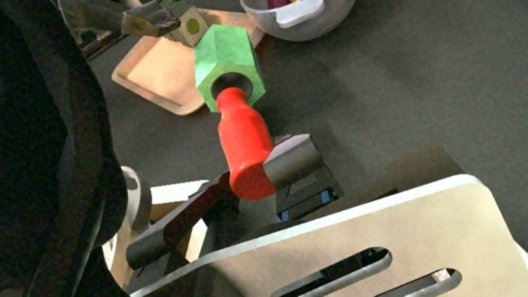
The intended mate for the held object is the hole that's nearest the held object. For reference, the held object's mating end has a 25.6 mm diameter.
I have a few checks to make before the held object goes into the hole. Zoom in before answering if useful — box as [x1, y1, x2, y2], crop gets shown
[100, 70, 310, 280]
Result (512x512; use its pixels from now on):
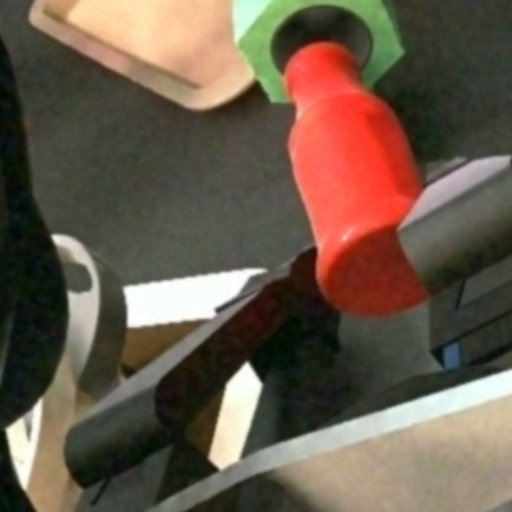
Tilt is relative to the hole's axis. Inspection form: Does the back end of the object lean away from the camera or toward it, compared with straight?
The back end leans 2.9° toward the camera.
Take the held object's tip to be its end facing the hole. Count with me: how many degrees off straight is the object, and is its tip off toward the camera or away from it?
2.9 degrees, away from the camera.
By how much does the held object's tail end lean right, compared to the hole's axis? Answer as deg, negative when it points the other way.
6.6
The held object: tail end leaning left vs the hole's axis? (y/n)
No
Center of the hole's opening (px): (322, 48)
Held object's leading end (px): (320, 72)
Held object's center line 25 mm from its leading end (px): (340, 127)
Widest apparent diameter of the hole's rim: 95 px
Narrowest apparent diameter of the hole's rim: 76 px
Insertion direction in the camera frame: [-0.16, -0.73, 0.66]
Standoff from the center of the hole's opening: 9.9 mm
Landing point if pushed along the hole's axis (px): (317, 50)
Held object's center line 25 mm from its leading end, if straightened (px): (329, 133)
